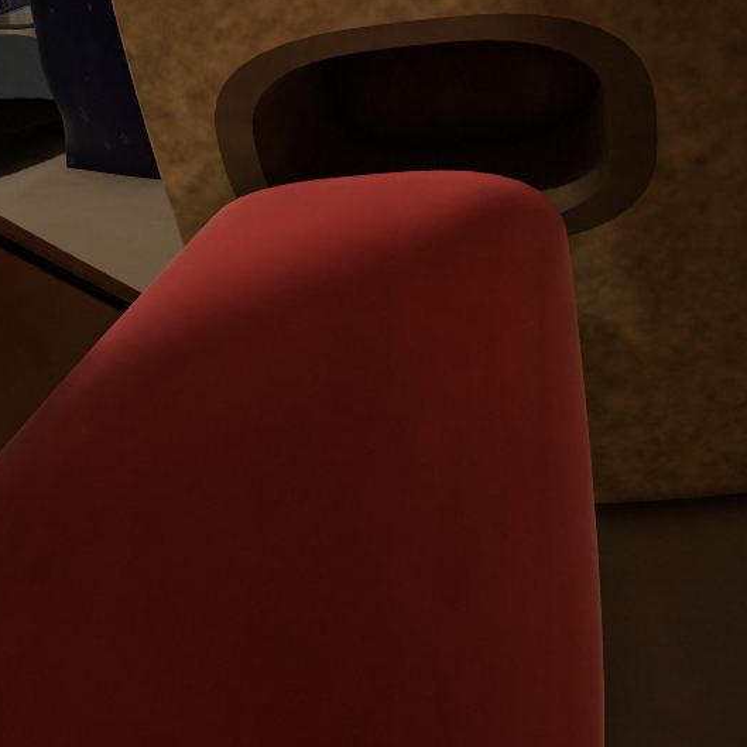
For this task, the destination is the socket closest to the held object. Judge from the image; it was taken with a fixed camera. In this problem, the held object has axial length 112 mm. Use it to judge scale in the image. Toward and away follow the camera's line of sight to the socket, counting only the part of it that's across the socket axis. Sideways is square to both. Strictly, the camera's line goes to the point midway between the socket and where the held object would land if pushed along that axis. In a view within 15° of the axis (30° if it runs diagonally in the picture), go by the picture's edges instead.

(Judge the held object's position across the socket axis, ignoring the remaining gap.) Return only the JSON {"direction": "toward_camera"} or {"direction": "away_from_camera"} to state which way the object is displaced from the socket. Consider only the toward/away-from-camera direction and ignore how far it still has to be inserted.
{"direction": "away_from_camera"}

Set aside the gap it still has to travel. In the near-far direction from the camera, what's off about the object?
It's too far from the camera.

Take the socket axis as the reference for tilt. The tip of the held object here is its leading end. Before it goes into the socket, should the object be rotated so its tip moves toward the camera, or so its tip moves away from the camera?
It should be rotated so its tip moves toward the camera.

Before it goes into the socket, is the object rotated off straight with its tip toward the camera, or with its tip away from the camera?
It's rotated with its tip away from the camera.
